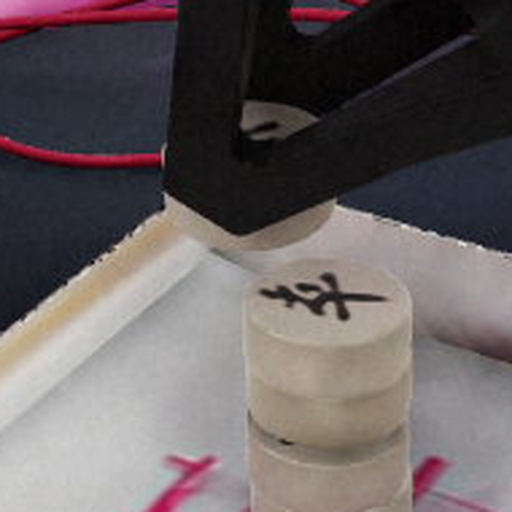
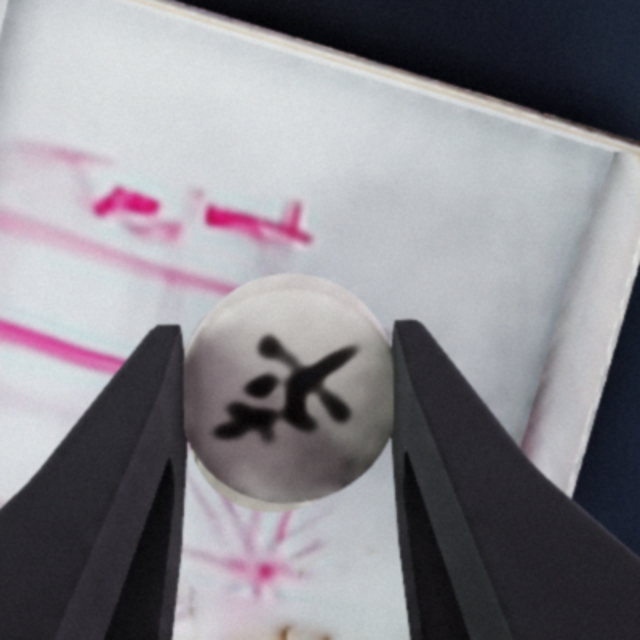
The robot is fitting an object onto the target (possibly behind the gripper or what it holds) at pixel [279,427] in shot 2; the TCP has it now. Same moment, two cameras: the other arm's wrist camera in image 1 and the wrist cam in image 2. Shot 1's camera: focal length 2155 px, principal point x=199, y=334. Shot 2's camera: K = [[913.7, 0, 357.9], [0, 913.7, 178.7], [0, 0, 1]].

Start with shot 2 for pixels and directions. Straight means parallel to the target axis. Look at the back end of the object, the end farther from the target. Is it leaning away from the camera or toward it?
Toward it

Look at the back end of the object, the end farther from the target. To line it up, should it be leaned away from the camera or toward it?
Away

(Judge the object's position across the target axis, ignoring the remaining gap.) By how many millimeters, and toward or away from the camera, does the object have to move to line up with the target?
12.0 mm away from the camera.

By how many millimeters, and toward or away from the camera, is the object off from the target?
12.0 mm toward the camera.

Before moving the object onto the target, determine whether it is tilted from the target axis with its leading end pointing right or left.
right

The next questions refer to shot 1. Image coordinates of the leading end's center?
x=251, y=202

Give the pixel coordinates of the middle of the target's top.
x=327, y=297

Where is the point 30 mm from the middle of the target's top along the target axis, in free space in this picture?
x=333, y=126

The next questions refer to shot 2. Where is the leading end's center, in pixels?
x=290, y=372

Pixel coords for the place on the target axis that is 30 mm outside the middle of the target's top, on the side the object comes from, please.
x=305, y=517

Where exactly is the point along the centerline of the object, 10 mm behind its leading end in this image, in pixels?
x=289, y=396

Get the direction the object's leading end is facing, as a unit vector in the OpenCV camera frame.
[-0.07, -0.07, 1.00]

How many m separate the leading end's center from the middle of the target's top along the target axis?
0.0152 m

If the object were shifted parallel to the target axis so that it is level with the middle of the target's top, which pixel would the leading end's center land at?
x=279, y=343

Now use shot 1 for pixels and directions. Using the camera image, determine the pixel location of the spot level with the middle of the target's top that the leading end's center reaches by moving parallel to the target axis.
x=250, y=286
